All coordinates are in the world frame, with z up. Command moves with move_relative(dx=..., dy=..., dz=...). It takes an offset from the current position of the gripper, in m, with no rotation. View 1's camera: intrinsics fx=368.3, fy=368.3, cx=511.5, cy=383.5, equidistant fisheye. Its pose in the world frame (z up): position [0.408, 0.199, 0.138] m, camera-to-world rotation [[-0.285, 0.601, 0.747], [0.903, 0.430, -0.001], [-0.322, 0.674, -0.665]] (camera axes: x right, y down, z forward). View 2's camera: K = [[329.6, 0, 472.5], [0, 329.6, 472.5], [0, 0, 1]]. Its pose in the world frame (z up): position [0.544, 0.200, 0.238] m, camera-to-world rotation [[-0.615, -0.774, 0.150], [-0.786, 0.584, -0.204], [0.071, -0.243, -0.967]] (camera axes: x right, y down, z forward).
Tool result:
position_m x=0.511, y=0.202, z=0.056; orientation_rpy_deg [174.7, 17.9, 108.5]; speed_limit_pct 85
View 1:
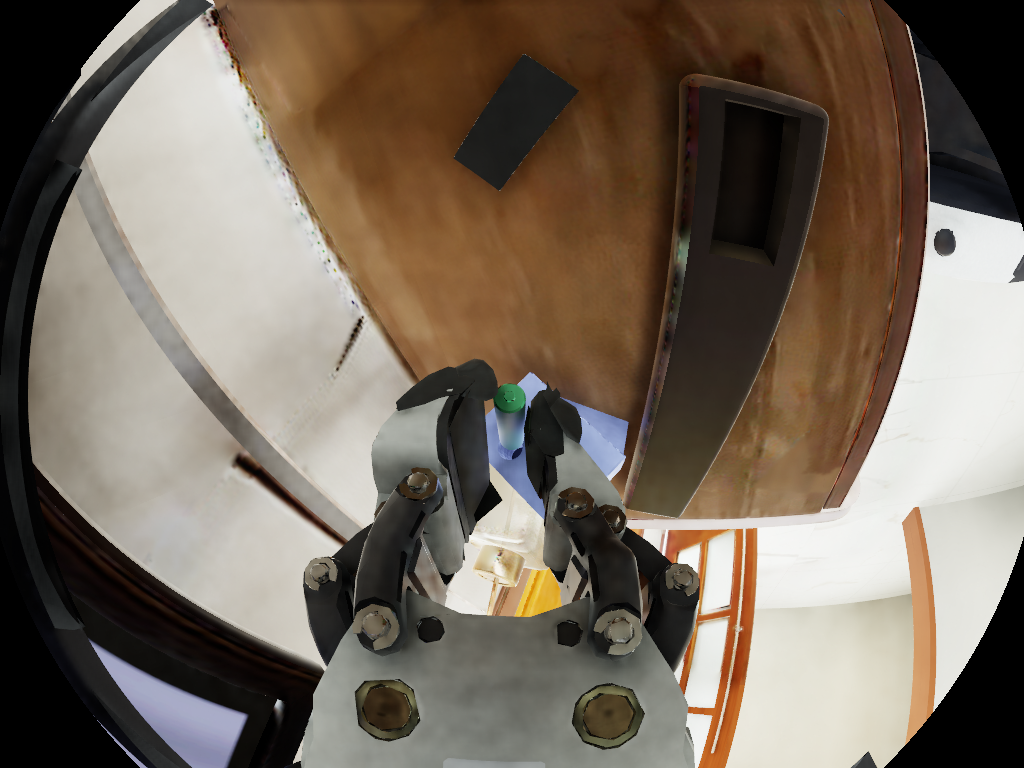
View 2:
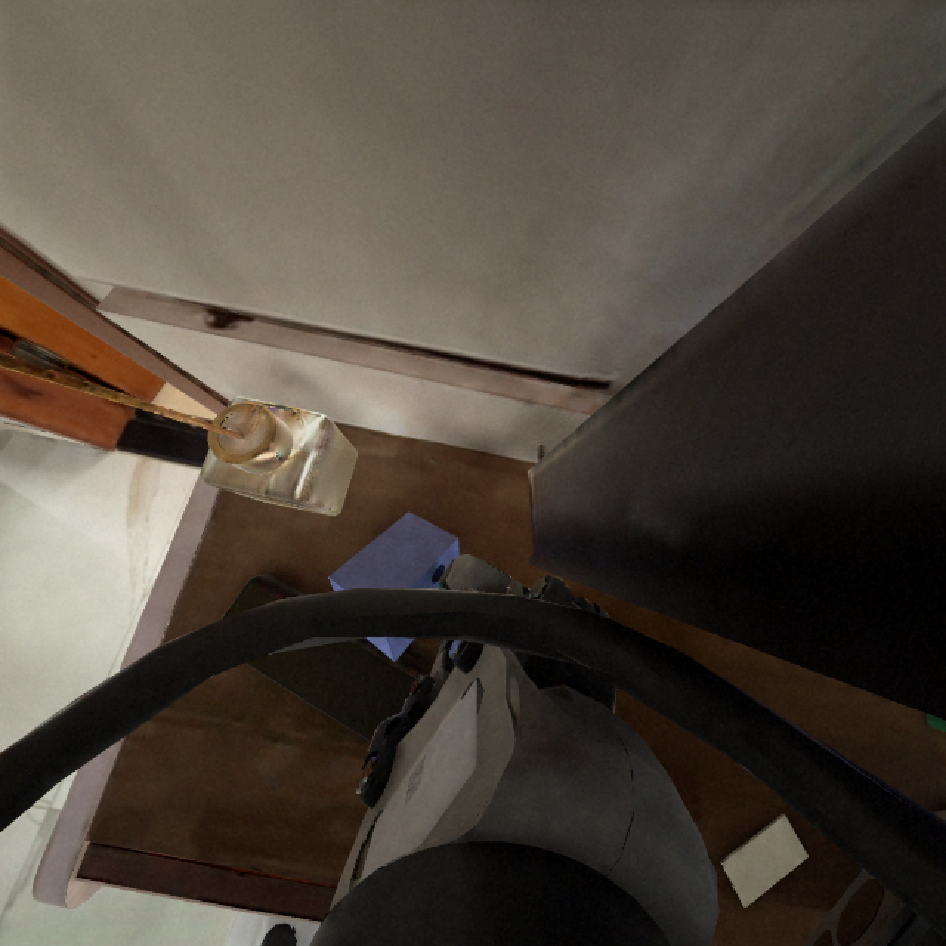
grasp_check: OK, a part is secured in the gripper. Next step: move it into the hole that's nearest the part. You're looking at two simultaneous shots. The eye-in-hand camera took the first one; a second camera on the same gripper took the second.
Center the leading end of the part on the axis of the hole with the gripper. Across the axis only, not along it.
move_relative(dx=0.002, dy=0.000, dz=0.003)
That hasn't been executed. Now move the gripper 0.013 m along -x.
move_relative(dx=-0.013, dy=0.000, dz=0.000)
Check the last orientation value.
[174.7, 17.9, 108.5]
